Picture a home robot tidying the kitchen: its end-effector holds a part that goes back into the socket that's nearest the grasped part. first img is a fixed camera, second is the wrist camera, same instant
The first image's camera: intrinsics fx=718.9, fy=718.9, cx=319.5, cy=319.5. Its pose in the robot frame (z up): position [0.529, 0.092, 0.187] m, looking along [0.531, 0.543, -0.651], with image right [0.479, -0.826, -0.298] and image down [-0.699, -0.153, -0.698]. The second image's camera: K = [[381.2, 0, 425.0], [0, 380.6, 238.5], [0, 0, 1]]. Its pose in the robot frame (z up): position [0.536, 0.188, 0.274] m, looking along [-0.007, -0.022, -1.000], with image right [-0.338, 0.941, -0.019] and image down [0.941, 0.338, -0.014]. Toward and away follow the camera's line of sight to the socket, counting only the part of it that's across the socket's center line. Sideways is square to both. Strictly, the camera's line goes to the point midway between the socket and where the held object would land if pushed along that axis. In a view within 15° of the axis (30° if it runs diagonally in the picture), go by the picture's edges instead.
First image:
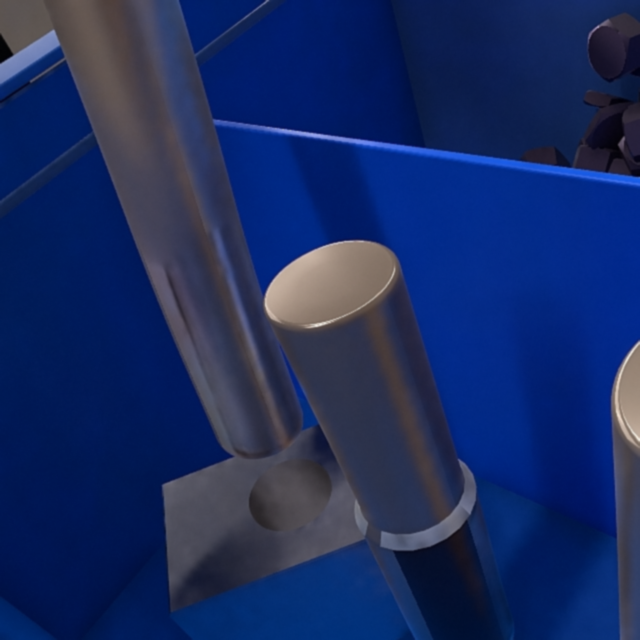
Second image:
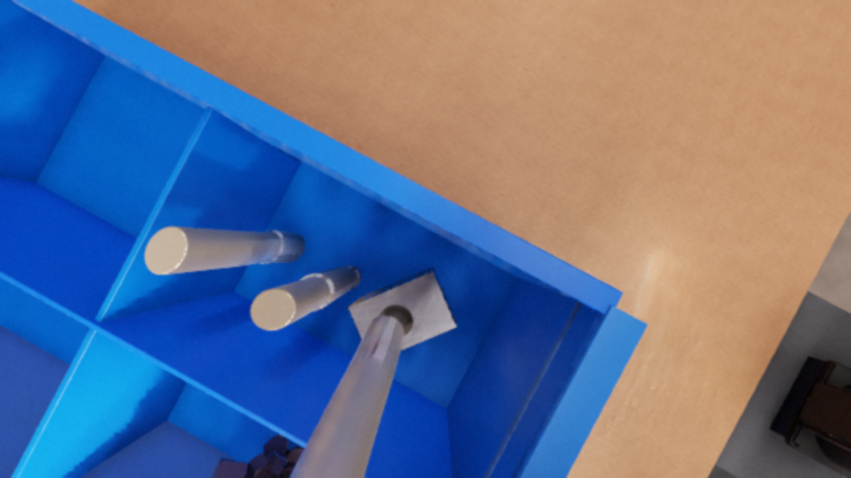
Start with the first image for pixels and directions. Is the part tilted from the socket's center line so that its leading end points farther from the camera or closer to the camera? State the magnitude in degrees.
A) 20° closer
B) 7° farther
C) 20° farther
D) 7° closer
D
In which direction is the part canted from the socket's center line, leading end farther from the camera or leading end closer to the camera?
closer
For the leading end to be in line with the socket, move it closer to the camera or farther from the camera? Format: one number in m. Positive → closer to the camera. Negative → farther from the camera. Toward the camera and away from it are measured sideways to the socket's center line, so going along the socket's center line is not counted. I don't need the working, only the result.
-0.002
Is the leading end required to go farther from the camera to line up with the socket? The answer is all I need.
yes
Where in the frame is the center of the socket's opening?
(289, 493)
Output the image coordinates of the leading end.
(262, 433)
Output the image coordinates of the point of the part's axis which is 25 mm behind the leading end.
(229, 336)
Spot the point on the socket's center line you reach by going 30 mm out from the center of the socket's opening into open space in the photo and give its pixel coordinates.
(242, 414)
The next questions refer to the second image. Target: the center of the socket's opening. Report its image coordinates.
(395, 321)
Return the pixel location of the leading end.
(386, 330)
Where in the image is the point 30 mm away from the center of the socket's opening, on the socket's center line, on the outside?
(389, 333)
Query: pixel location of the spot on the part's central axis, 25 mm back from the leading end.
(377, 352)
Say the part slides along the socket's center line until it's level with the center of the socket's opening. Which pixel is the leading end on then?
(391, 320)
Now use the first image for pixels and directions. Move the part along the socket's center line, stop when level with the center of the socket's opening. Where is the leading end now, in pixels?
(299, 494)
